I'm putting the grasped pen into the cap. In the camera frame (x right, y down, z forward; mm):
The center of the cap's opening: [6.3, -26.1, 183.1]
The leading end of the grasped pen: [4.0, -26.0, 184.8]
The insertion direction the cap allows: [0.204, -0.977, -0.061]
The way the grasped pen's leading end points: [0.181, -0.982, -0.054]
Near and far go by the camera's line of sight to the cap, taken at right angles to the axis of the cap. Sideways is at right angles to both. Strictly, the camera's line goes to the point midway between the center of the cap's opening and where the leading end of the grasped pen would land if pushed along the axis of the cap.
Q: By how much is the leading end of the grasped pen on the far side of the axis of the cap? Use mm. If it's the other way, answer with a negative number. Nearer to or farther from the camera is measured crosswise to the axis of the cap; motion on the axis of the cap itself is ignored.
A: +2

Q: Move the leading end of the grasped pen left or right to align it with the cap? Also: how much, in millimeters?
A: right, 2 mm

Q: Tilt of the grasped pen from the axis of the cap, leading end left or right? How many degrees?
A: left, 1°

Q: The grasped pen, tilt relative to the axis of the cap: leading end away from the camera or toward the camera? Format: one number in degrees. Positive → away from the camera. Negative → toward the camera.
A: 0
